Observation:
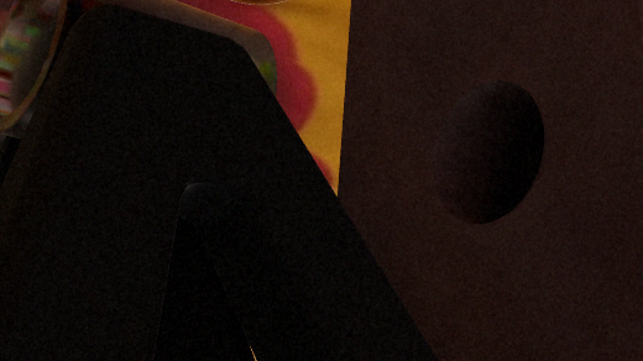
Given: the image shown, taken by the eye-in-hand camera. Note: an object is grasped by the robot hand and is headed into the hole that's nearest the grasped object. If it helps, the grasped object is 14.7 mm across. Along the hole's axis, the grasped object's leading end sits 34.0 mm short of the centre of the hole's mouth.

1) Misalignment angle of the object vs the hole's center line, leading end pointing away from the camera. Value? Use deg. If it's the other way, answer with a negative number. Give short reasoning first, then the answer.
If it were straight, the object would be seen about 60° from end-on
It's seen about 60° from end-on
Its rear end leans 60 - 60 = 0°
Final answer: 0
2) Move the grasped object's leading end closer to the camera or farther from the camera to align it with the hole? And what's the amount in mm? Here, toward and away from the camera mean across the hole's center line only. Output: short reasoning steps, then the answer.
Leading end at [228, 107], hole at [485, 150]
Gap along the axis ≈ 34.0 mm
Pushed straight in, it lands at [489, 210]
Its miss has a component of 24.6 px closer to the camera
Scale that way ≈ 6.9 px/mm
Offset = 24.6 / 6.9 = 3.6 mm
Final answer: farther, 3.6 mm
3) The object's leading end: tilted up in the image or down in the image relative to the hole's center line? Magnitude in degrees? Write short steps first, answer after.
Leading end at [228, 107]
10 mm back along its center line: [132, 76]
If it were straight, that would be at [134, 70]
The difference has a component of 6.9 px down in the image
At about 11.87 px/mm, that's 6.9 / 11.87 = 0.6 mm
Its rear end leans asin(0.6 / 10) = 3° that way, so its leading end points up in the image
Final answer: up, 3°
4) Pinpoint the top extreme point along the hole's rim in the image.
[510, 81]
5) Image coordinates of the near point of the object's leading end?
[269, 126]
